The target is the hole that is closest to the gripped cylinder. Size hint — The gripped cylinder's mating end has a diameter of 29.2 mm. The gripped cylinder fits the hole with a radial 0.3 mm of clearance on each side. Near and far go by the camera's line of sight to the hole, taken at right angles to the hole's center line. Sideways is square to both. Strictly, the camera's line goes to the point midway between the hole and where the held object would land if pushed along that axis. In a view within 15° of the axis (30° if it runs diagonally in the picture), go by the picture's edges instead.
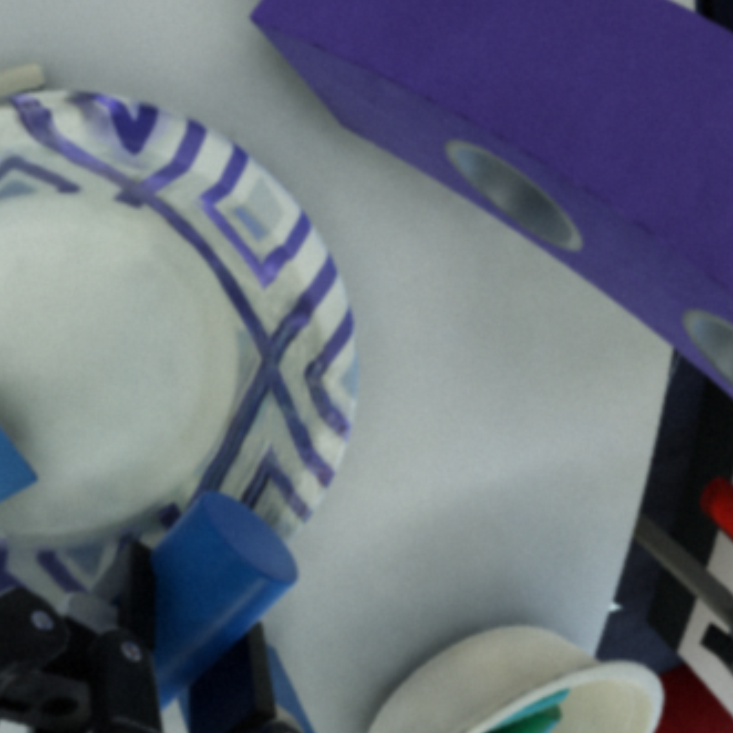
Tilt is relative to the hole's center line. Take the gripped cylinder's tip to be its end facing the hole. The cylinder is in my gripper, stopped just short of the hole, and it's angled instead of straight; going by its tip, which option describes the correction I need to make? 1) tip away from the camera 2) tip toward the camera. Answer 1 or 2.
1
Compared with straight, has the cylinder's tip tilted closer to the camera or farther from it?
Closer to the camera.
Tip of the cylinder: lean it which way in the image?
Left
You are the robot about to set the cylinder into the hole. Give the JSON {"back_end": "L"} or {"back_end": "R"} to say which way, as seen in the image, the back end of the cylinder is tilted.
{"back_end": "L"}
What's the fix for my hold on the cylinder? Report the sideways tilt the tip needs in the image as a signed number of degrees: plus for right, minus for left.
-4°
